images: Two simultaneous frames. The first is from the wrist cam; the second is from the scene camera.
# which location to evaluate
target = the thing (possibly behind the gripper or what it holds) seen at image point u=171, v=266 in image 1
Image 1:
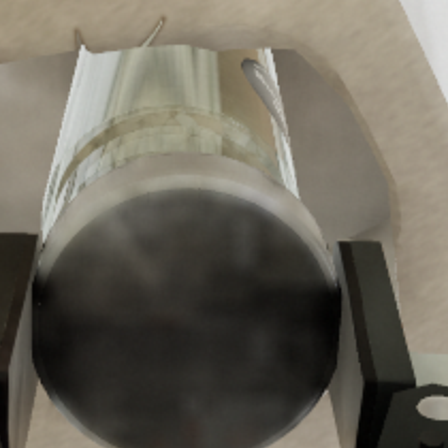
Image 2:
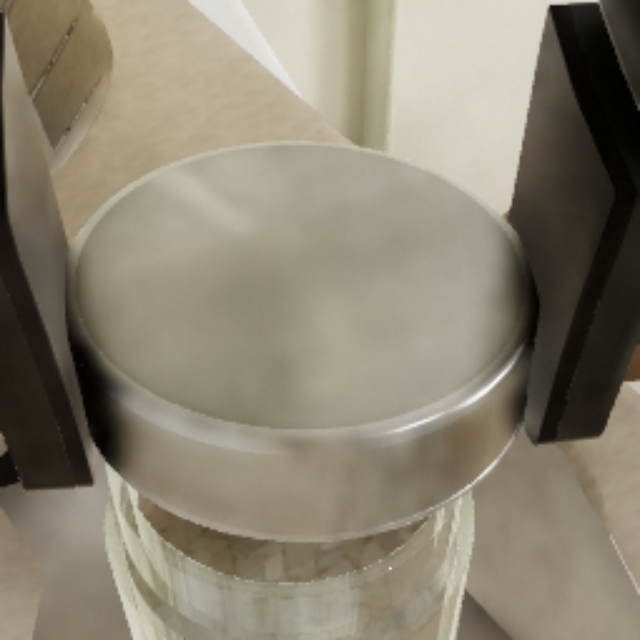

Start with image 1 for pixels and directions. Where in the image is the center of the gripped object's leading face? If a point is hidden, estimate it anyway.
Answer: (185, 296)
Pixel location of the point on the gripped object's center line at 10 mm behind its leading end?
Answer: (186, 322)
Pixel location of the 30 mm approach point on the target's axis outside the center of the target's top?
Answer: (168, 370)
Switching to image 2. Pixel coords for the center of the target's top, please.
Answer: (289, 440)
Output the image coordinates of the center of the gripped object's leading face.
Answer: (307, 374)
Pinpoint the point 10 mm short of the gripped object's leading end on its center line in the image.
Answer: (305, 296)
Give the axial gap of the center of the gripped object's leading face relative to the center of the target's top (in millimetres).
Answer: 10 mm
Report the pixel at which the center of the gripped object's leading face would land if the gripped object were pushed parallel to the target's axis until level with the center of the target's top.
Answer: (309, 435)
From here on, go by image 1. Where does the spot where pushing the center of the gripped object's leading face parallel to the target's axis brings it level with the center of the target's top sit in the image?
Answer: (185, 264)
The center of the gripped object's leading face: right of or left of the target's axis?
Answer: right
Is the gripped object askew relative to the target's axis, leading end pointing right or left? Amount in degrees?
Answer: left, 1°
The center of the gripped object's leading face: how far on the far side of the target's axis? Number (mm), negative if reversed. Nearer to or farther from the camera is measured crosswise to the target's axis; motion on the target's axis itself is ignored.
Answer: 0
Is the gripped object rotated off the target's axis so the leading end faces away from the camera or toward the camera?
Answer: away
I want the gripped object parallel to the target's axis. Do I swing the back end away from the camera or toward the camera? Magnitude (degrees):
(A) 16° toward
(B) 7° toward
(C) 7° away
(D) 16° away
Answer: C
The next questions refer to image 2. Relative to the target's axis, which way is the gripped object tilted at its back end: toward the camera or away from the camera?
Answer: away
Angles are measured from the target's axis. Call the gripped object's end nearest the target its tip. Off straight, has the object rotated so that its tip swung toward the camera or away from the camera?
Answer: Toward the camera
